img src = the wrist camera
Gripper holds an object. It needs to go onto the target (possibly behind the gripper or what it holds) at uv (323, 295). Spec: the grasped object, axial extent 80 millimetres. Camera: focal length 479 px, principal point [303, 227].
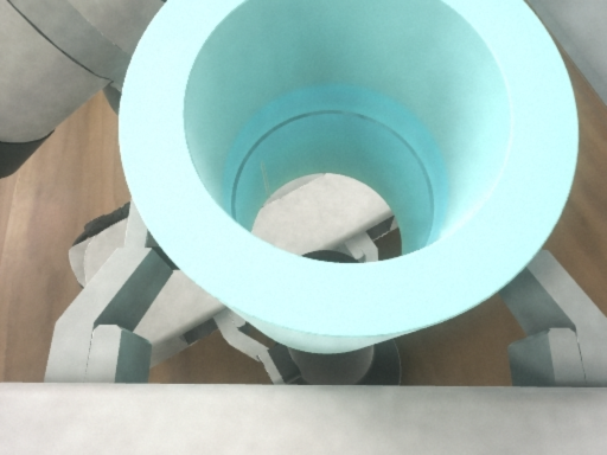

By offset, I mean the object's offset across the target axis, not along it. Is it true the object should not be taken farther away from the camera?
No

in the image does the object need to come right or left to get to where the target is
left

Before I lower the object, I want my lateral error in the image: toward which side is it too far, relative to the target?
The right.

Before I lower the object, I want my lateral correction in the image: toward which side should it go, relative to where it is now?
The left.

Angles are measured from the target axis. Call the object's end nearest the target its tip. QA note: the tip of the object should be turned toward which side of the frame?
Right

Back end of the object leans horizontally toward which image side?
Right

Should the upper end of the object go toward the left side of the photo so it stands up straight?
Yes

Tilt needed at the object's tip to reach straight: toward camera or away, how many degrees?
Toward, 16°

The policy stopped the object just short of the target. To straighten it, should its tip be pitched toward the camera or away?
Its tip should be pitched toward the camera.

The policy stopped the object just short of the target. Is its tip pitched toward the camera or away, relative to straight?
Its tip is pitched away from the camera.
